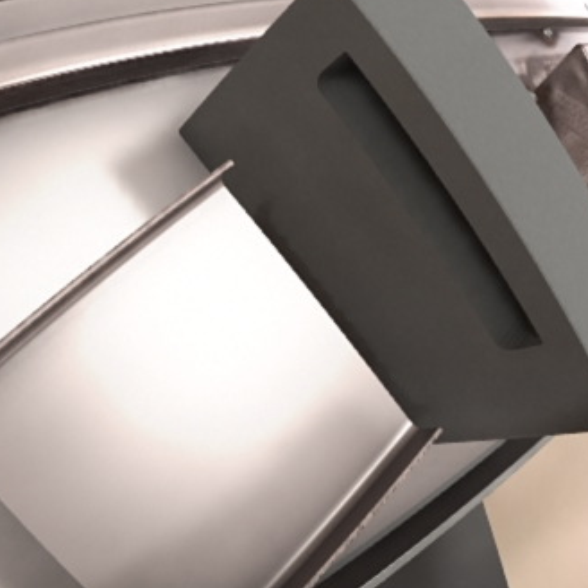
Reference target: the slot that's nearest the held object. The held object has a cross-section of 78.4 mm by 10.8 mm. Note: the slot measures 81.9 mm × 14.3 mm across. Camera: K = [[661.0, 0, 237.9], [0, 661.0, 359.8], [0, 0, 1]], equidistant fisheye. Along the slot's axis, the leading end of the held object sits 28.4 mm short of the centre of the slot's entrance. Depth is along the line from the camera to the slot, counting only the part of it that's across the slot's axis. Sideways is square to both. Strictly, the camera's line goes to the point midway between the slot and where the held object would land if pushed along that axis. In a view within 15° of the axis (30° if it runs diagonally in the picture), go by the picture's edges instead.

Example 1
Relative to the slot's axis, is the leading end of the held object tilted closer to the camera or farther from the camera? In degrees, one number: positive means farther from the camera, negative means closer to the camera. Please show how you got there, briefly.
If it were straight, the held object would be seen about 55° from end-on
It's seen about 60° from end-on
Its tail end leans 60 - 55 = 5° farther from the camera, so its leading end points closer to the camera
Final answer: -5
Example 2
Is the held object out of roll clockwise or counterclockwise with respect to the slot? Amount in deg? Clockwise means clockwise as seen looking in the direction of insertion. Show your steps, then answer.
Across its leading end, its midline runs from (221, 168) to (429, 432)
Matched to the slot, that would run from (223, 166) to (425, 432)
So it's rolled about 2° counterclockwise
Final answer: 2° counterclockwise
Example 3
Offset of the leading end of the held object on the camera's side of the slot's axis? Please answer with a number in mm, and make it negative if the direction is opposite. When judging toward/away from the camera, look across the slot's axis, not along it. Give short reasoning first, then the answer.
Leading end at (331, 304), slot at (433, 210)
Gap along the axis ≈ 28.4 mm
Pushed straight in, it lands at (397, 239)
Its miss has a component of 45.9 px farther from the camera
Scale that way ≈ 2.87 px/mm
Offset = 45.9 / 2.87 = 16.0 mm
Final answer: -16.0
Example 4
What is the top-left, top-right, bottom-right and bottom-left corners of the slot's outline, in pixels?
(311, 80), (345, 50), (543, 344), (500, 353)
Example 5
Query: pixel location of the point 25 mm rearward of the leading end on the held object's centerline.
(258, 376)
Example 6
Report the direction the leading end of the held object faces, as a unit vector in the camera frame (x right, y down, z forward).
[0.68, -0.64, 0.36]
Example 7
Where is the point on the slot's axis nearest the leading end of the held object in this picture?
(366, 277)
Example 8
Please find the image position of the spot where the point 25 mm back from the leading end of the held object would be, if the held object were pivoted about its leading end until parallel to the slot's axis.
(260, 374)
